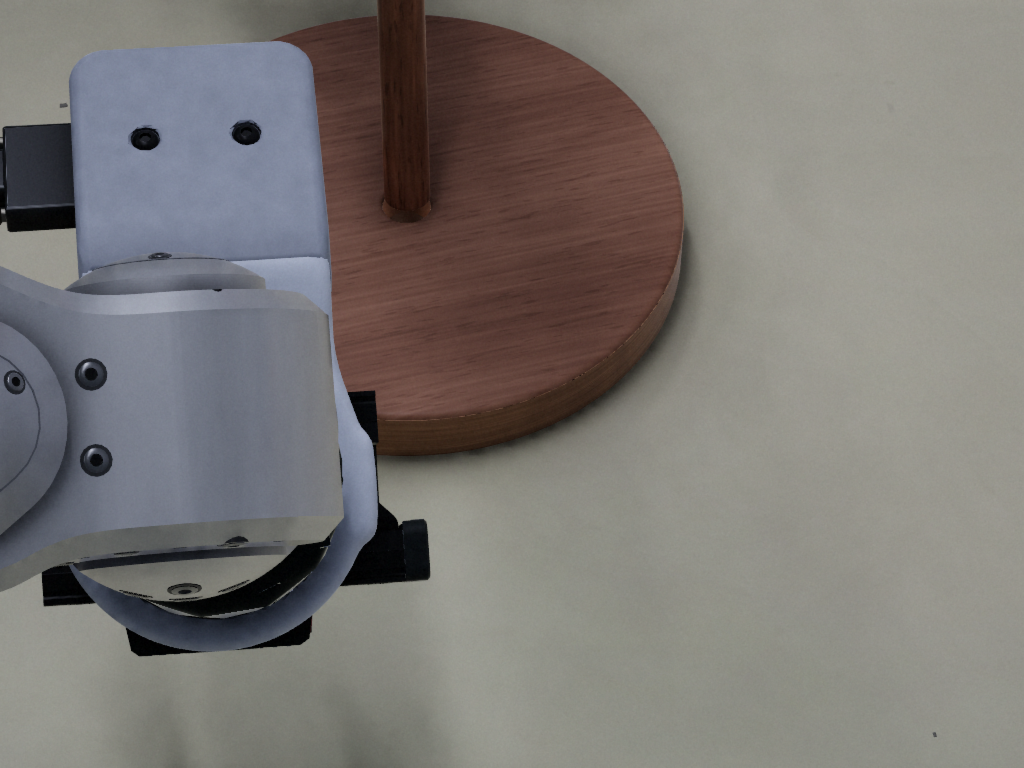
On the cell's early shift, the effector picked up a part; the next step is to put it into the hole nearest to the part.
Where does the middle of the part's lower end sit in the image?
[407, 198]
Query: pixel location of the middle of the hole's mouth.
[406, 203]
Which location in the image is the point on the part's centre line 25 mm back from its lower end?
[404, 119]
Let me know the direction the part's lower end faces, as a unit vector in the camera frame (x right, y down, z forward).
[0.01, 0.77, 0.64]
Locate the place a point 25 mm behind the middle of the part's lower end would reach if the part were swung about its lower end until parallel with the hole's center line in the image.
[406, 130]
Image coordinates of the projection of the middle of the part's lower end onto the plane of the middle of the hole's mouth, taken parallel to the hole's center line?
[407, 208]
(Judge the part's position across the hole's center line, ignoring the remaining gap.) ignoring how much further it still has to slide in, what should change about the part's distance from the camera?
make it farther
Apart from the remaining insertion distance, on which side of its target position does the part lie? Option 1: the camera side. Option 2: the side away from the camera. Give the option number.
1
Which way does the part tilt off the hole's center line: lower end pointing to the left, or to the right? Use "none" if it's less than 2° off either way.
none
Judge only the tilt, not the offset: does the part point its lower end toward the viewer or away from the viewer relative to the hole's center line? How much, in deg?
toward, 10°
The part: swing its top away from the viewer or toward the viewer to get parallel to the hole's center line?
toward
